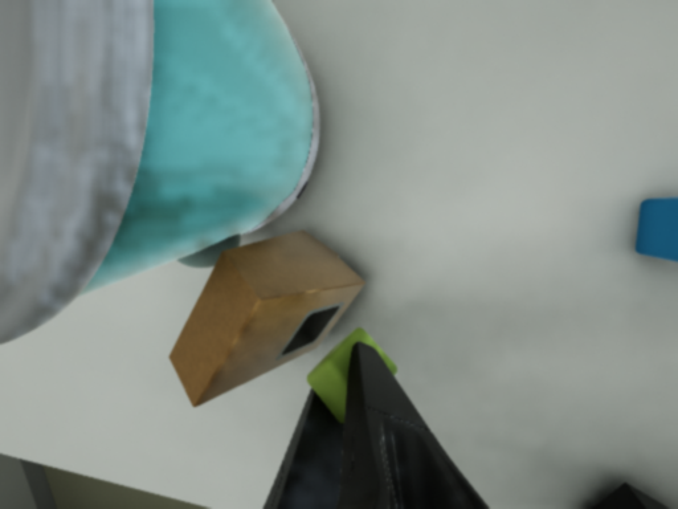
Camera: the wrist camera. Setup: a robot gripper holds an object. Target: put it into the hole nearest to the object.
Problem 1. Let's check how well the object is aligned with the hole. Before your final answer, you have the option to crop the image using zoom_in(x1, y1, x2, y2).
zoom_in(270, 270, 420, 420)
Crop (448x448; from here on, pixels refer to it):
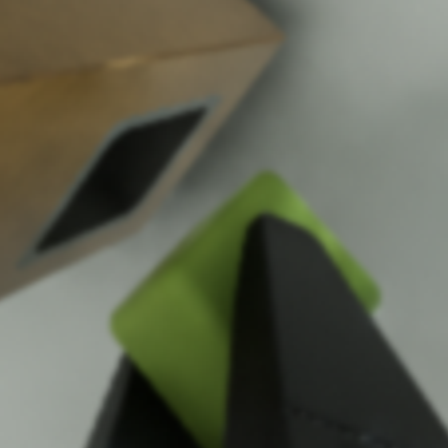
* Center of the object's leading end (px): (185, 241)
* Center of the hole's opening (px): (126, 176)
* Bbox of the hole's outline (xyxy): [29, 104, 212, 257]
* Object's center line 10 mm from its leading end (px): (229, 293)
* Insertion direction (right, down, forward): [-0.67, -0.61, 0.42]
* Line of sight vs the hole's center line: 73°
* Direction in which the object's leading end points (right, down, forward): [-0.67, -0.71, 0.20]
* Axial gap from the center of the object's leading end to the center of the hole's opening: 15 mm
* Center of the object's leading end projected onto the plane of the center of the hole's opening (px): (123, 168)
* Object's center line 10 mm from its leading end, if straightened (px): (229, 293)
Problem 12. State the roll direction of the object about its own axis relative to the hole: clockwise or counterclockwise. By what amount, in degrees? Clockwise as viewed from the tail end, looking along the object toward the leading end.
Counterclockwise, 23°
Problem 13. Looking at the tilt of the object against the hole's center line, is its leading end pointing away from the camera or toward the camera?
Toward
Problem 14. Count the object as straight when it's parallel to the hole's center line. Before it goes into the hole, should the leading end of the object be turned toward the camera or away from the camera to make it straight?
away
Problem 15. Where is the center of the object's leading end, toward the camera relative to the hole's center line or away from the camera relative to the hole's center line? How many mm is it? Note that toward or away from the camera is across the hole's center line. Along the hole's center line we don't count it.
Can't tell exactly from this view: somewhere between 8 mm toward and 2 mm away. A closer look or another angle would help.
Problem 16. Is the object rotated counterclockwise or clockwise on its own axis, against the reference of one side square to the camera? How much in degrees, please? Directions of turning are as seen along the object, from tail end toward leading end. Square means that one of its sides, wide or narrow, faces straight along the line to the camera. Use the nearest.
Clockwise, 31°
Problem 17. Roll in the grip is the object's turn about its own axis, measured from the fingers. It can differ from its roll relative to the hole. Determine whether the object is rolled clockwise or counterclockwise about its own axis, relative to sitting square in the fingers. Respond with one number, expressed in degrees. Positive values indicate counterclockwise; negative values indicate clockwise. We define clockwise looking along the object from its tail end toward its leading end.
15
